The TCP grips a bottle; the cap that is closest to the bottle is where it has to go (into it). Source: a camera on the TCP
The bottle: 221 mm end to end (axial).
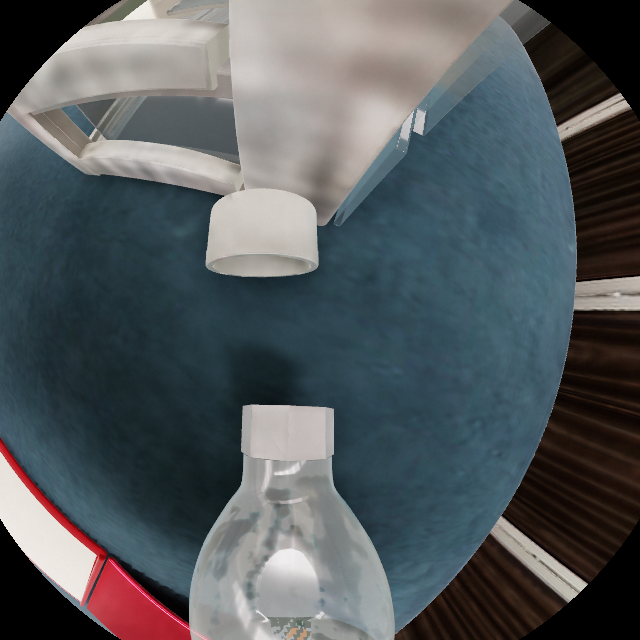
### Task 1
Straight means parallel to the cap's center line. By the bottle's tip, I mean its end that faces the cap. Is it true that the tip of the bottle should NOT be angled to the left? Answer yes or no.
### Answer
no
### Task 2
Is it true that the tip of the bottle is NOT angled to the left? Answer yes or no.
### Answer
yes
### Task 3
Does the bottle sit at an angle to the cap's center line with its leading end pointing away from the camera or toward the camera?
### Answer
Away
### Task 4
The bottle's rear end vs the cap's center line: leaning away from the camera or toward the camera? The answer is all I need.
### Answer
Toward
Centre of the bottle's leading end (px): [288, 408]
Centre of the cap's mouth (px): [262, 267]
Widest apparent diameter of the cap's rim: 98 px
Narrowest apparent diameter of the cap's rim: 21 px
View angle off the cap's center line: 78 degrees
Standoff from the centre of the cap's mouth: 40.5 mm
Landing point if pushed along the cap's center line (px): [285, 267]
